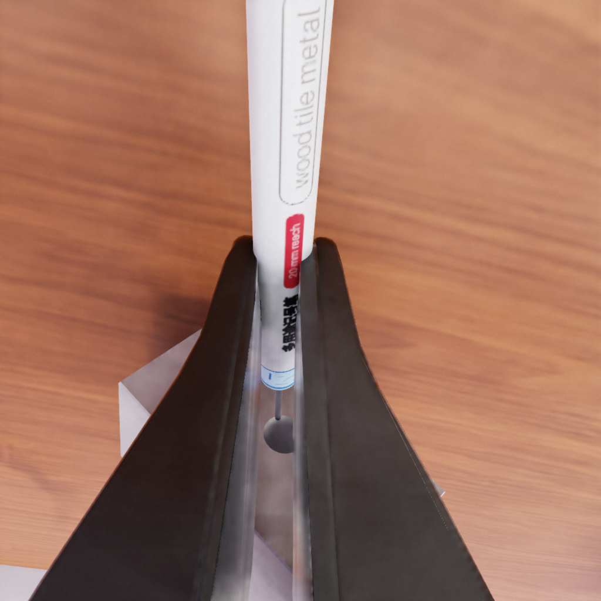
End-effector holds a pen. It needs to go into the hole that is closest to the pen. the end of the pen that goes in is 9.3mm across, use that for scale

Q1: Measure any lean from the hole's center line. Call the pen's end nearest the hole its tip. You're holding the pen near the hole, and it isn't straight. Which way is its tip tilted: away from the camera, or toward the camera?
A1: away
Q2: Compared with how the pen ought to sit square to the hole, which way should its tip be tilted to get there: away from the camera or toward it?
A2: Toward it
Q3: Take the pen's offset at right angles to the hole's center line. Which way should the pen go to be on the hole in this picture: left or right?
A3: right
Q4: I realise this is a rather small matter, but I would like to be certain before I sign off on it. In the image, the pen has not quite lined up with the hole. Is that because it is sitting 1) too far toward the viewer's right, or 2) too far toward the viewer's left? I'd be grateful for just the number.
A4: 2
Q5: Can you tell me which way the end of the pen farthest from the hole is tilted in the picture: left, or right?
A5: Left
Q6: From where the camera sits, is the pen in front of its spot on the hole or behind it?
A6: behind
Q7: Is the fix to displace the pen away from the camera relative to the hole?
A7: No
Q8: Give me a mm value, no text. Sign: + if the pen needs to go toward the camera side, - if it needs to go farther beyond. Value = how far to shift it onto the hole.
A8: 2
